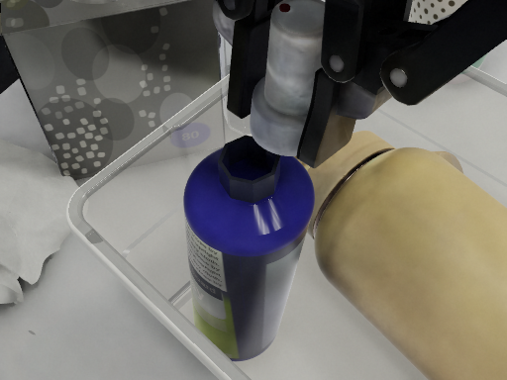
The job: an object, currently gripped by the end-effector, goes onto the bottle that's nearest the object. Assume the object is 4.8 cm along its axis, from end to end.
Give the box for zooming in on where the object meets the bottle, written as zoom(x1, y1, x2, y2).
zoom(190, 0, 470, 280)
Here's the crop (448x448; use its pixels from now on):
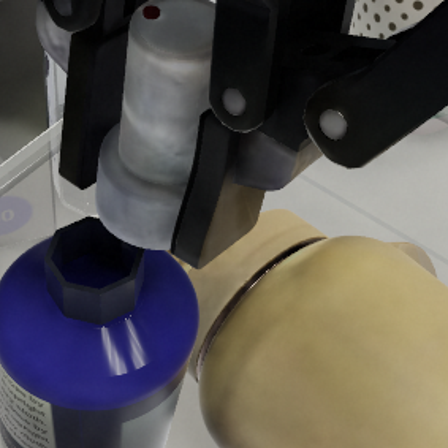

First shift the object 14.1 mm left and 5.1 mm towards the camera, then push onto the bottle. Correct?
Yes. It's already straight, so go ahead.

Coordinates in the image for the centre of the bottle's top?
(94, 254)

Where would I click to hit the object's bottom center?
(158, 201)

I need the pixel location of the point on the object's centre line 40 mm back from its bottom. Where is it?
(171, 55)

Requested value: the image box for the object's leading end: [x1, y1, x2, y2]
[95, 156, 222, 250]

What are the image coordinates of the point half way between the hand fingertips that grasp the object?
(155, 204)

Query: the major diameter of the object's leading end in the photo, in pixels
128 px

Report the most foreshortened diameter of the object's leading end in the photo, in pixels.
94 px

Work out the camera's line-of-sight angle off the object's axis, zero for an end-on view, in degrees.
43°

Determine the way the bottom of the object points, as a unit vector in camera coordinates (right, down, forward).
[-0.01, 0.59, 0.80]

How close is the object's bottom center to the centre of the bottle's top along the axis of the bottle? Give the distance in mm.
12.0 mm

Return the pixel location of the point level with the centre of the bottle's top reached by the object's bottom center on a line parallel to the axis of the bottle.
(156, 237)
